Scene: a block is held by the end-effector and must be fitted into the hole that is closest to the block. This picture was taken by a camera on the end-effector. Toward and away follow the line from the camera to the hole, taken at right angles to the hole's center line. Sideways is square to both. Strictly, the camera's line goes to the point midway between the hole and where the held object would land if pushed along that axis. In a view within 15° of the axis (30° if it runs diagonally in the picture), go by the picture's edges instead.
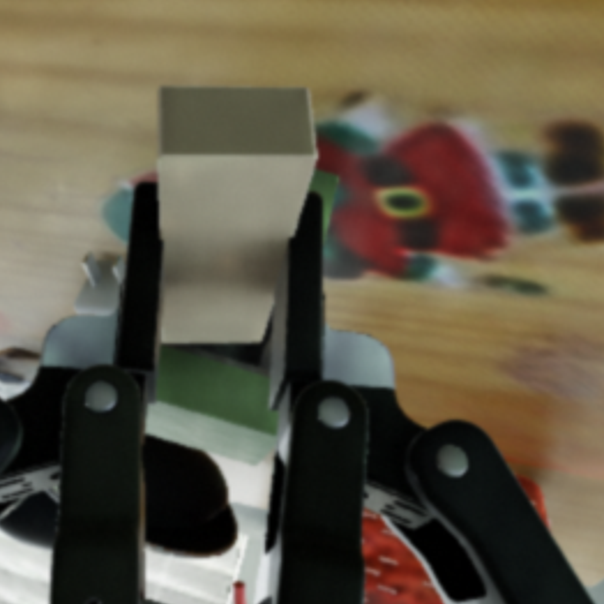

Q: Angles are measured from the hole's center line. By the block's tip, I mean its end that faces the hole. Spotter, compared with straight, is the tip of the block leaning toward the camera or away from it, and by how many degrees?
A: Away from the camera, 2°

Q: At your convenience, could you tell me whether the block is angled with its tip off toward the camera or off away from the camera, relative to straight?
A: Away

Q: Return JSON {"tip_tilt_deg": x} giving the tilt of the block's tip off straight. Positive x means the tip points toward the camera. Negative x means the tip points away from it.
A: {"tip_tilt_deg": -2}

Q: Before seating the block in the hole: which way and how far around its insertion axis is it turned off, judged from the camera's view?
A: counterclockwise 17°

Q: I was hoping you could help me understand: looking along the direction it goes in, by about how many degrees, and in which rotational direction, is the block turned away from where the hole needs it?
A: 17° counterclockwise

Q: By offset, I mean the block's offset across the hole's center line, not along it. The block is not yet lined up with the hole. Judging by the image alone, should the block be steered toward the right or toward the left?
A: Toward the right

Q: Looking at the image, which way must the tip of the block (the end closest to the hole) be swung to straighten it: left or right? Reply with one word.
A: left

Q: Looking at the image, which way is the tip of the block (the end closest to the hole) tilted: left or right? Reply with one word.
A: right

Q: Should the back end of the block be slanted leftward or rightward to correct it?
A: It should be slanted rightward.

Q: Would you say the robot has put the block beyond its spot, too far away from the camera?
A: No

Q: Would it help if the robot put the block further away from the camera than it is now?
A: Yes

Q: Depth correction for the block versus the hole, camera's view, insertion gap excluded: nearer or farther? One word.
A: farther

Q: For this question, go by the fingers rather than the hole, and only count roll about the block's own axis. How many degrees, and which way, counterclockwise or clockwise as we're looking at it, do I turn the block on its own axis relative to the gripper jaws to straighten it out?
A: 5 degrees clockwise

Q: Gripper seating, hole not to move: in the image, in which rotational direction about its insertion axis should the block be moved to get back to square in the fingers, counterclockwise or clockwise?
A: Clockwise
